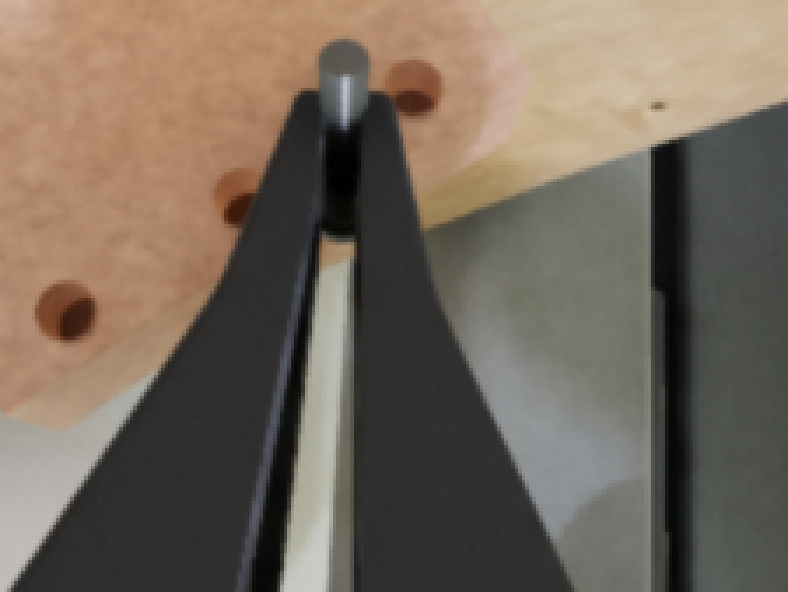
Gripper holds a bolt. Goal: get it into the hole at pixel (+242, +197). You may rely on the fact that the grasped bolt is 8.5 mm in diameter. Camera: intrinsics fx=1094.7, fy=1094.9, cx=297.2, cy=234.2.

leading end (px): (341, 221)
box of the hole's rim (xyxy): [211, 167, 272, 226]
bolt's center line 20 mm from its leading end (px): (342, 152)
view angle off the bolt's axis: 27 deg
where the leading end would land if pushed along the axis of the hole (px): (345, 259)
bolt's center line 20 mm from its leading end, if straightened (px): (337, 180)
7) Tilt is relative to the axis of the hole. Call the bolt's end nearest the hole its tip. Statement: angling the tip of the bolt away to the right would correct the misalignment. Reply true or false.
true
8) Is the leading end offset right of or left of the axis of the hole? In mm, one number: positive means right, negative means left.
+14.0
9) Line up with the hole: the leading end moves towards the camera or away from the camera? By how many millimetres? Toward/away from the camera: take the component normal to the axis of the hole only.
away, 15.3 mm
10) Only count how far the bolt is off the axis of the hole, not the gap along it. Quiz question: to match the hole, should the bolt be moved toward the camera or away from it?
Away from it
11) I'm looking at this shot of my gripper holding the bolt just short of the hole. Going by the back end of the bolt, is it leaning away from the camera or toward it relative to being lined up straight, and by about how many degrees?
Away from the camera, 10°
